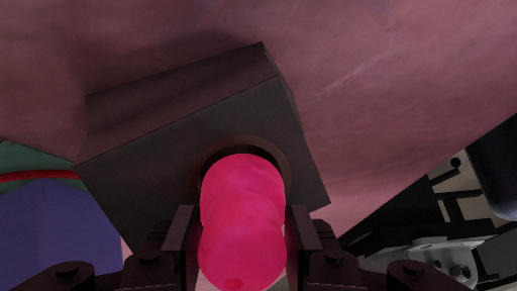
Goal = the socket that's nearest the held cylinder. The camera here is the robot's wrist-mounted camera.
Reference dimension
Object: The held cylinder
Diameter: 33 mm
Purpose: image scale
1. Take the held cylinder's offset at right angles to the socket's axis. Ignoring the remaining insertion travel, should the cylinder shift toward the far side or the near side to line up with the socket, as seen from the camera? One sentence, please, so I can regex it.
It should shift toward the far side.
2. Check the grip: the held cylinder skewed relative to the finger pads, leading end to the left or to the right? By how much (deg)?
Right, 0.2°
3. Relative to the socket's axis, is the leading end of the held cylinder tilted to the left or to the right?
Right
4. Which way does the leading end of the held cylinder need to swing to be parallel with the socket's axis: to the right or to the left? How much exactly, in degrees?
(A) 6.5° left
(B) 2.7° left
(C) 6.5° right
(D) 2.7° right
A
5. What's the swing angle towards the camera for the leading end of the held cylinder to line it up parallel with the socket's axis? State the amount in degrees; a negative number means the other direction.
1.5
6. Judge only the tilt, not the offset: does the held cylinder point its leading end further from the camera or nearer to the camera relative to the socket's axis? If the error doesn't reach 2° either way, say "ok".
ok
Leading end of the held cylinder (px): (243, 188)
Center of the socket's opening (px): (240, 182)
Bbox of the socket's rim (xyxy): [197, 144, 282, 218]
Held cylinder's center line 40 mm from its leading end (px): (242, 250)
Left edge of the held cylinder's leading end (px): (203, 194)
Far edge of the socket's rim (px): (248, 217)
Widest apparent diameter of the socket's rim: 85 px
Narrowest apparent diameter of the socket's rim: 74 px
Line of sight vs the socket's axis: 30.0°
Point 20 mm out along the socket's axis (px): (246, 208)
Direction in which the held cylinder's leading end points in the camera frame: [-0.03, -0.42, 0.91]
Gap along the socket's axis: 7.8 mm
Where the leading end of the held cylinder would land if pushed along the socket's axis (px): (240, 179)
